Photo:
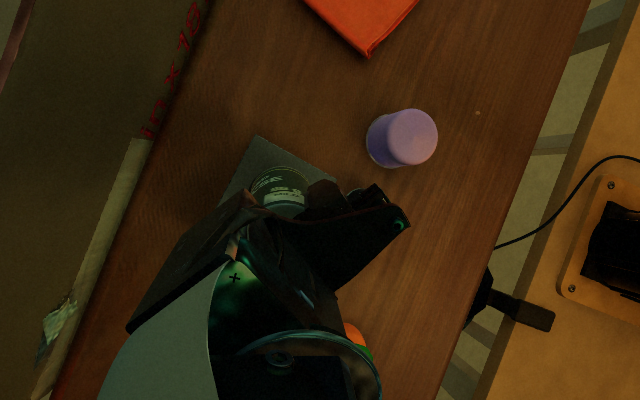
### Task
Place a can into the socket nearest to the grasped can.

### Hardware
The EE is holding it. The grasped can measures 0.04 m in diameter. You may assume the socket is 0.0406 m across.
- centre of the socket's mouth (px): (276, 196)
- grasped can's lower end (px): (281, 196)
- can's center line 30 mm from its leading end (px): (282, 211)
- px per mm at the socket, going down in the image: 1.4
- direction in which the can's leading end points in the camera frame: [-0.12, -0.31, 0.94]
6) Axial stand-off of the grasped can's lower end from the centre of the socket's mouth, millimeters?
Hard to tell when looking along the axis: roughly 9 to 36 mm. A side view would help.
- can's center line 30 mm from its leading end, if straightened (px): (288, 199)
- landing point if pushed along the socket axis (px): (277, 194)
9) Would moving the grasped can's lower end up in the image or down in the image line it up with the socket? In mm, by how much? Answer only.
down, 2 mm
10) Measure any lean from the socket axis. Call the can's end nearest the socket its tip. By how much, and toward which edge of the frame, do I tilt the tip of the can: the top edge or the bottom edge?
14° toward the bottom edge
